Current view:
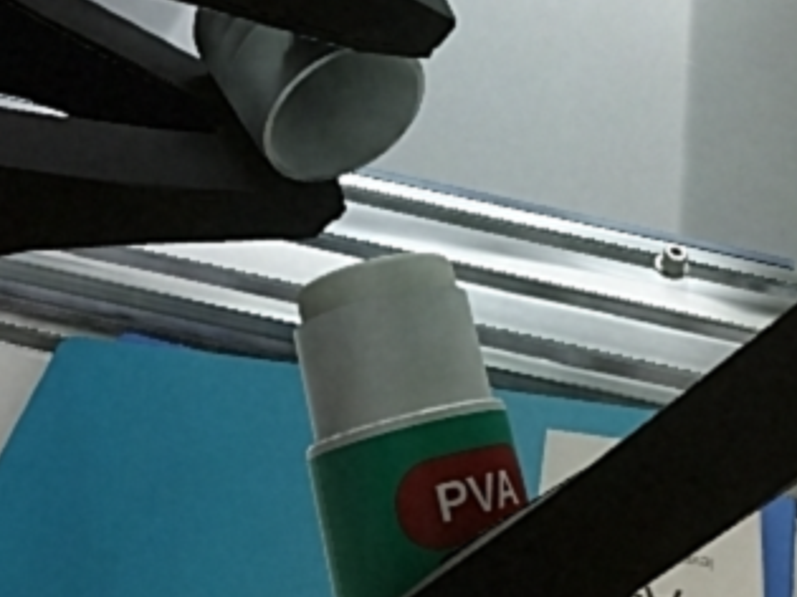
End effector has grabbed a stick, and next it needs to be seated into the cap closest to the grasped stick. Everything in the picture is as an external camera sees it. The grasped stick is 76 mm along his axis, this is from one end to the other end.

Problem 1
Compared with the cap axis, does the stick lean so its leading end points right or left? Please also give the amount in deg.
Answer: 21 degrees right
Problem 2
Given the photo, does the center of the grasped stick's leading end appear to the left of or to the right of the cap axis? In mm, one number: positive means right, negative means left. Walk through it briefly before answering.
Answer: Leading end at (372, 274), cap at (346, 113)
Gap along the axis ≈ 19.0 mm
Pushed straight in, it lands at (292, 152)
Its miss has a component of 67.3 px left
Scale that way ≈ 9.35 px/mm
Offset = 67.3 / 9.35 = 7.2 mm
Final answer: -7.2
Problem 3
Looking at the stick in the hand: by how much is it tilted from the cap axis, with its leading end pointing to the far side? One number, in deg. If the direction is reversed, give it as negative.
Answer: -21
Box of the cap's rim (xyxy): [272, 47, 418, 175]
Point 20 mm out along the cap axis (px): (436, 237)
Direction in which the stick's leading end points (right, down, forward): [-0.25, -0.92, 0.31]
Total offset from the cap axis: 7.2 mm
